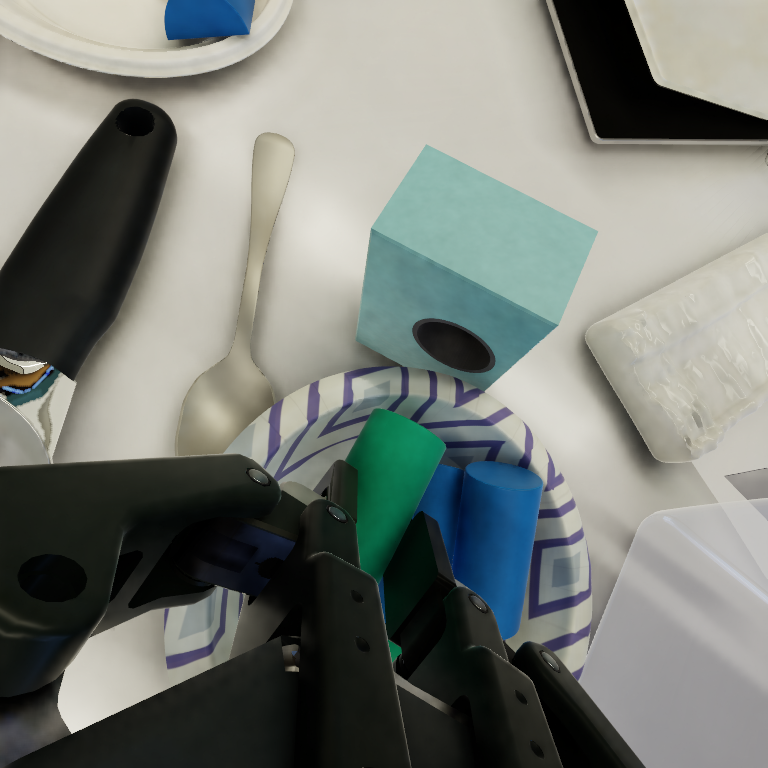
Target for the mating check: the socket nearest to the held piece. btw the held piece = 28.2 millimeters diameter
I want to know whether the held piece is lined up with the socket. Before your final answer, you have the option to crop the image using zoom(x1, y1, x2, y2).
zoom(250, 230, 580, 560)
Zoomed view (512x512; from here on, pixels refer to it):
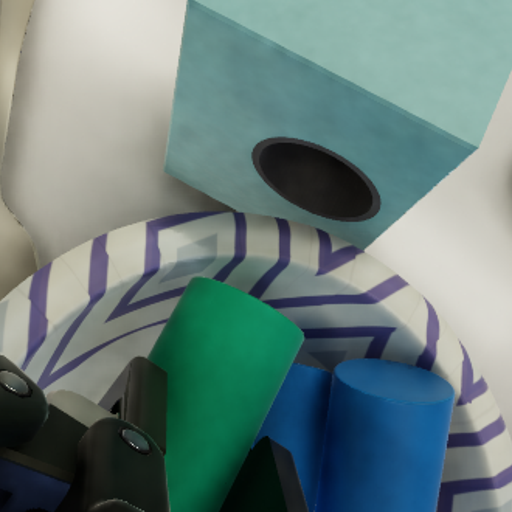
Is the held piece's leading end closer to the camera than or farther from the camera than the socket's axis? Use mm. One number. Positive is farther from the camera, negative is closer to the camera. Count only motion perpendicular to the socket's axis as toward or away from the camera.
0
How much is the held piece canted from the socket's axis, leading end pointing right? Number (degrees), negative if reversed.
+1
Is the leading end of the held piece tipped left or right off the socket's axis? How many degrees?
Right, 1°
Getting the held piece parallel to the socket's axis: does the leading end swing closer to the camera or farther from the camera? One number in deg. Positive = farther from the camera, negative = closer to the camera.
+5
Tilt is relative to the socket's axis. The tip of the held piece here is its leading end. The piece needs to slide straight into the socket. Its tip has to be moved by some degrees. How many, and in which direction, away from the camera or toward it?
5 degrees, away from the camera.
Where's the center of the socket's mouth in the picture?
(314, 181)
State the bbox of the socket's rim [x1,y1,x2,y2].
[259, 142, 372, 217]
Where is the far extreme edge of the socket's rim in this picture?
(302, 205)
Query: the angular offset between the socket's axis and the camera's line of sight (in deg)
63°
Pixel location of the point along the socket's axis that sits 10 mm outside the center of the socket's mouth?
(296, 216)
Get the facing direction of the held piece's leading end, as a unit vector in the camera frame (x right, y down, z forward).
[0.47, -0.85, 0.25]
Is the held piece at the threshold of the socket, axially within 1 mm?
No
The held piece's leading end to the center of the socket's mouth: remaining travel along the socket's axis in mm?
35 mm
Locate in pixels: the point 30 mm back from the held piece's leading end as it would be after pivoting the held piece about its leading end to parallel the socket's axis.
(183, 431)
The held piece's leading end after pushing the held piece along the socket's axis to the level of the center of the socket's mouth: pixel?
(312, 181)
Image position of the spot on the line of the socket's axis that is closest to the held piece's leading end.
(249, 308)
